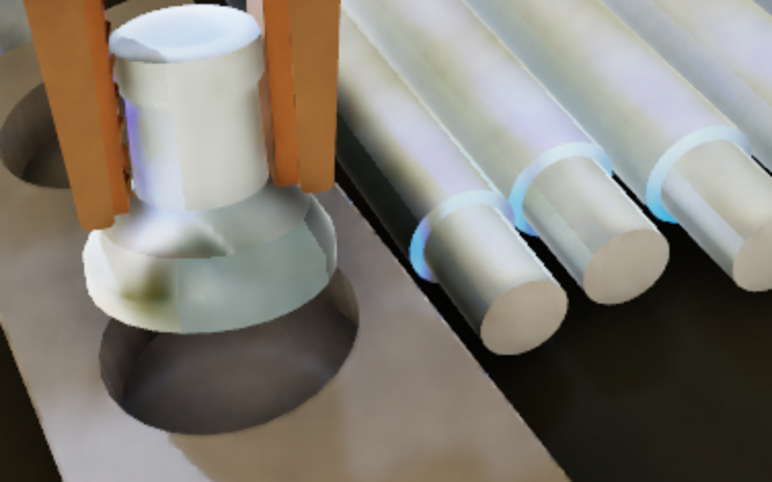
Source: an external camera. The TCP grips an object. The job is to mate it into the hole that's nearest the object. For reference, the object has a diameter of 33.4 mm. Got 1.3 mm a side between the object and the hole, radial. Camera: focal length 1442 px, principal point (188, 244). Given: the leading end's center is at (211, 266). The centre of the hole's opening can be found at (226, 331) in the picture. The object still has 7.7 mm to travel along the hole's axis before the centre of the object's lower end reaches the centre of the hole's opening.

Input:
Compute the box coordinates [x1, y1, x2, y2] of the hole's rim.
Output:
[99, 239, 358, 434]
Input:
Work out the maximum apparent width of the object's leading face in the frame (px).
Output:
250
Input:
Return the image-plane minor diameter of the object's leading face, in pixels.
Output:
120
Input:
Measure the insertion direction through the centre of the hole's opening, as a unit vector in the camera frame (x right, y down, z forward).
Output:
[0.25, 0.72, 0.64]
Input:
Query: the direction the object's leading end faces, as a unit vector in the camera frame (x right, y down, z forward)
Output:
[0.11, 0.88, 0.47]
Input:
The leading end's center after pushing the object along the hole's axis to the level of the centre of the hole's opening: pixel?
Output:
(224, 306)
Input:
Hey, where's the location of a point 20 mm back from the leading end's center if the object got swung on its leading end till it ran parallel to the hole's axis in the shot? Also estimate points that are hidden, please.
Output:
(173, 153)
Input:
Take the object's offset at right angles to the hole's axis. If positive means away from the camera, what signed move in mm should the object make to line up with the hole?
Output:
-5 mm
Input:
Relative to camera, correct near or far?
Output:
Near
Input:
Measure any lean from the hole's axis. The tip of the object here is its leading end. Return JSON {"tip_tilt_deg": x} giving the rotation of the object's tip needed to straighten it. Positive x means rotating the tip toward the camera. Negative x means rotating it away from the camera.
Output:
{"tip_tilt_deg": -12}
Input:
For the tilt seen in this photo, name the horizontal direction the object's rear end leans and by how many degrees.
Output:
Right, 10°
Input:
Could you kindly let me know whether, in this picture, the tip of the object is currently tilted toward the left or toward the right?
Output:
The tip is tilted toward the left.
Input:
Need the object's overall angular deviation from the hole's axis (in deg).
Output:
16
